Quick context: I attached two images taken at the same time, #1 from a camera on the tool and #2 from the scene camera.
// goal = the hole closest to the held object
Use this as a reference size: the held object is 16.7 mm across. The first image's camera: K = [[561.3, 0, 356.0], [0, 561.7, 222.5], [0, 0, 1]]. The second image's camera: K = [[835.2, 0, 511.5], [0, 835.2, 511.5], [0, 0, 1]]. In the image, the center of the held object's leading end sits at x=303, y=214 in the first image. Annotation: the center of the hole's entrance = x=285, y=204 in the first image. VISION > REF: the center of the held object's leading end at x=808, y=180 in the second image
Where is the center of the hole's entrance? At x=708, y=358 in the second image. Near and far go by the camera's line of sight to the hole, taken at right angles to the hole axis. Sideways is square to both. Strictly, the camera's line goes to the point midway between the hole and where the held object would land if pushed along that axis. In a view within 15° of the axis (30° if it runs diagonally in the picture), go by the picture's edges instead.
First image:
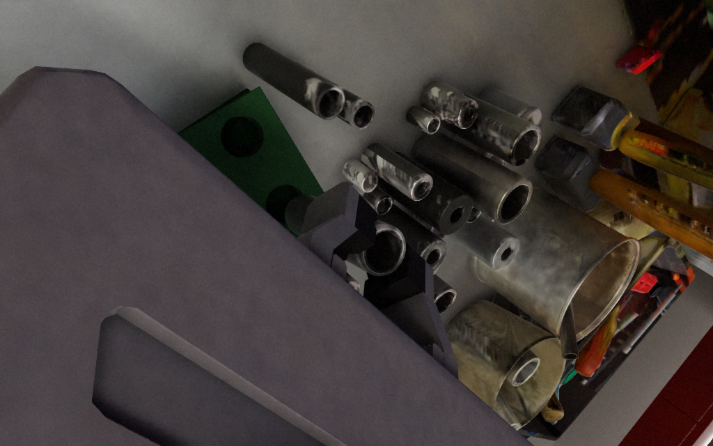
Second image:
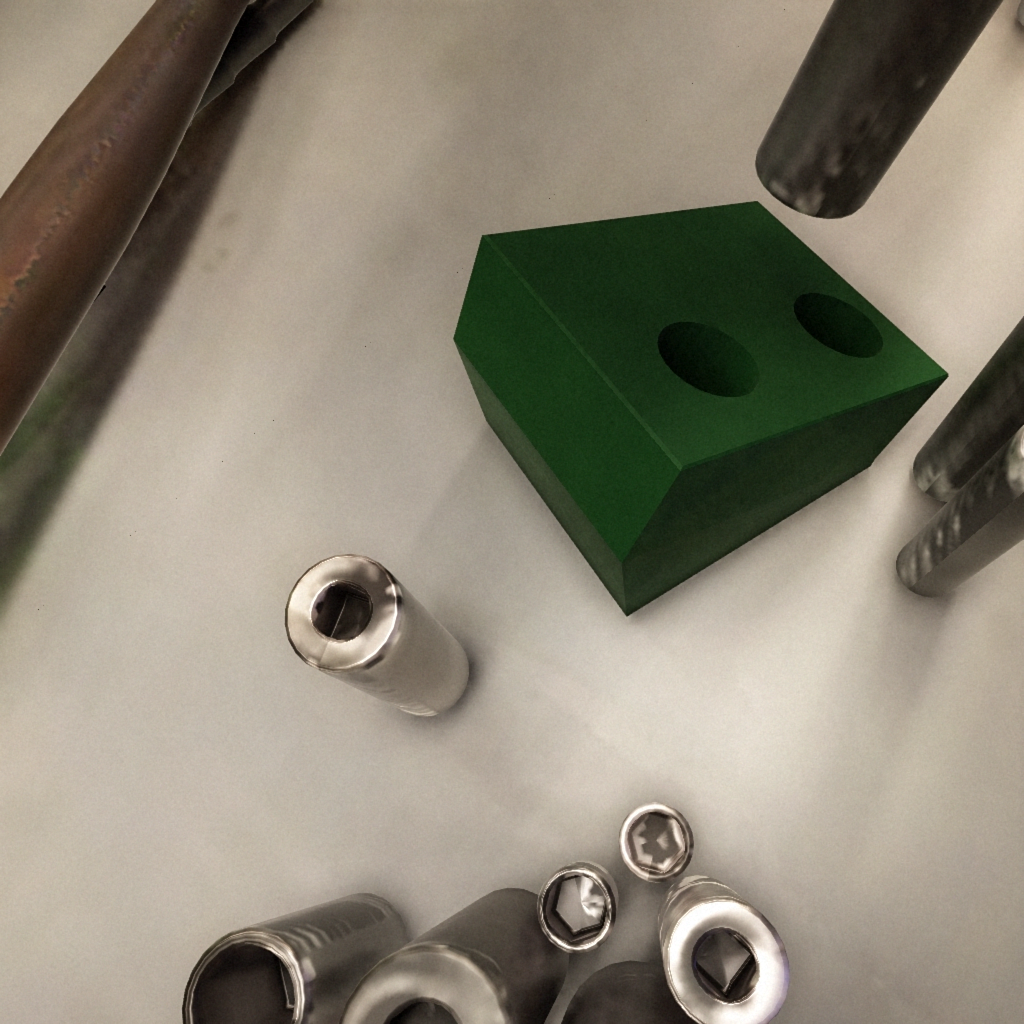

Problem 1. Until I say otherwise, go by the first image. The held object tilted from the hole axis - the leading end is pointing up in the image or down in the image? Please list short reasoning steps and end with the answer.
Leading end at x=303, y=214
50 mm back along its center line: x=364, y=242
If it were straight, that would be at x=341, y=231
The difference has a component of 12.4 px down in the image
At about 3.01 px/mm, that's 12.4 / 3.01 = 4.1 mm
Its rear end leans asin(4.1 / 50) = 5° that way, so its leading end points up in the image
Final answer: up

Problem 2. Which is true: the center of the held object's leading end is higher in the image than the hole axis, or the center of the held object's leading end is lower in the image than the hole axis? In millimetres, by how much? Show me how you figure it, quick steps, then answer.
Leading end at x=303, y=214, hole at x=285, y=204
Gap along the axis ≈ 33.2 mm
Pushed straight in, it lands at x=285, y=205
Its miss has a component of 1.1 px down in the image
Scale that way ≈ 2.15 px/mm
Offset = 1.1 / 2.15 = 0.5 mm
Final answer: 0.5 mm lower

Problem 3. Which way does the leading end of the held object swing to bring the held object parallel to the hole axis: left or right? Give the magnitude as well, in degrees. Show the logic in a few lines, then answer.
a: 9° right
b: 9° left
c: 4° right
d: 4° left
Leading end at x=303, y=214
50 mm back along its center line: x=364, y=242
If it were straight, that would be at x=341, y=231
The difference has a component of 23.6 px right
At about 2.88 px/mm, that's 23.6 / 2.88 = 8.2 mm
Its rear end leans asin(8.2 / 50) = 9° that way, so its leading end points left
Final answer: a

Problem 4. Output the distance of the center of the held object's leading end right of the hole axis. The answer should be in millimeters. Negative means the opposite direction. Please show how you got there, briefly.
Leading end at x=303, y=214, hole at x=285, y=204
Gap along the axis ≈ 33.2 mm
Pushed straight in, it lands at x=285, y=205
Its miss has a component of 0.6 px left
Scale that way ≈ 2.13 px/mm
Offset = 0.6 / 2.13 = 0.3 mm
Final answer: -0.3
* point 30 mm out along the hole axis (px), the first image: x=302, y=211
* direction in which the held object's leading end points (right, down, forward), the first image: [-0.49, -0.20, 0.85]
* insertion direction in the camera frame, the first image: [-0.34, -0.13, 0.93]
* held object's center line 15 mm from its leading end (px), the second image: x=866, y=82
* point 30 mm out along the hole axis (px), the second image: x=800, y=202
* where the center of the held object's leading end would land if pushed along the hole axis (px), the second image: x=705, y=356
